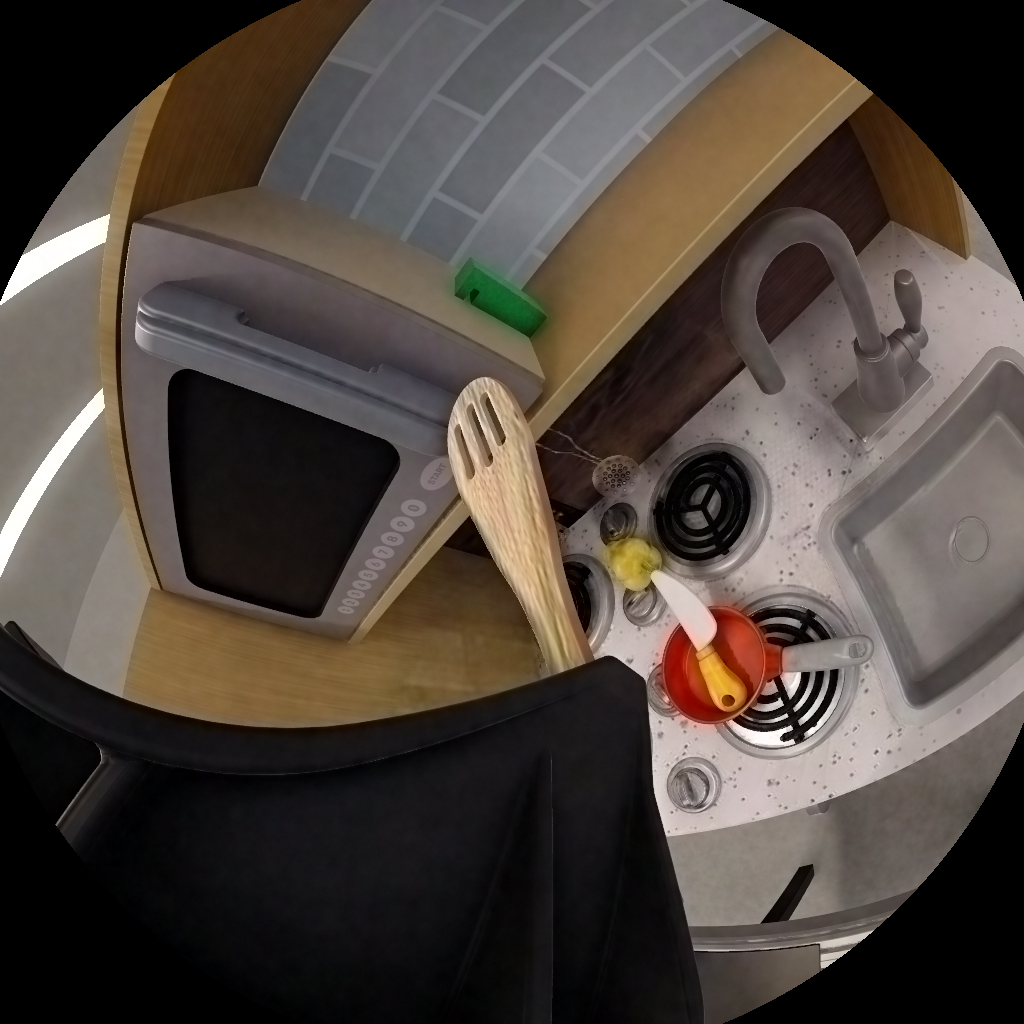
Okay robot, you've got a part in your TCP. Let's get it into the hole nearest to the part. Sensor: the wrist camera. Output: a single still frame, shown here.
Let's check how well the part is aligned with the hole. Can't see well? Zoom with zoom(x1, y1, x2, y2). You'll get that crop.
zoom(320, 240, 810, 730)
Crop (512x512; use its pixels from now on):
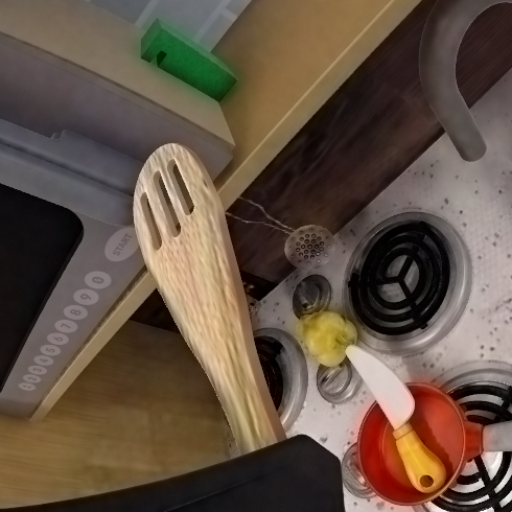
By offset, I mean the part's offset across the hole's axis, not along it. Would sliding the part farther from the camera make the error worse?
Yes
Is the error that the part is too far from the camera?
Yes
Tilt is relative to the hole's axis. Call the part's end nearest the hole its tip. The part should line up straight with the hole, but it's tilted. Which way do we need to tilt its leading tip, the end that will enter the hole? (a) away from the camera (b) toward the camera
a
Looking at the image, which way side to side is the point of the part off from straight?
Left
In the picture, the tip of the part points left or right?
left
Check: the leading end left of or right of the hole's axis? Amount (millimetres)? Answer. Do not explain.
2 mm left
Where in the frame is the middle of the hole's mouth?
(144, 77)
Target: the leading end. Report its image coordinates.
(151, 158)
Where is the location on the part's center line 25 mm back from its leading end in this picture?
(169, 207)
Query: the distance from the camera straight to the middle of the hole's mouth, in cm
20.6 cm
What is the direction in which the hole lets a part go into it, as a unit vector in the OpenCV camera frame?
[-0.16, -0.72, 0.67]
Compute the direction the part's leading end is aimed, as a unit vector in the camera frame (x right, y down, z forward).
[-0.30, -0.78, 0.55]
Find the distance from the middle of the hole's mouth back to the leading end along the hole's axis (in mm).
78
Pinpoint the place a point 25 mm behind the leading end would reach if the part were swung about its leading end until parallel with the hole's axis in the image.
(157, 200)
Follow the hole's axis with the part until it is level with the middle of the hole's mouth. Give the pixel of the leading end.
(142, 86)
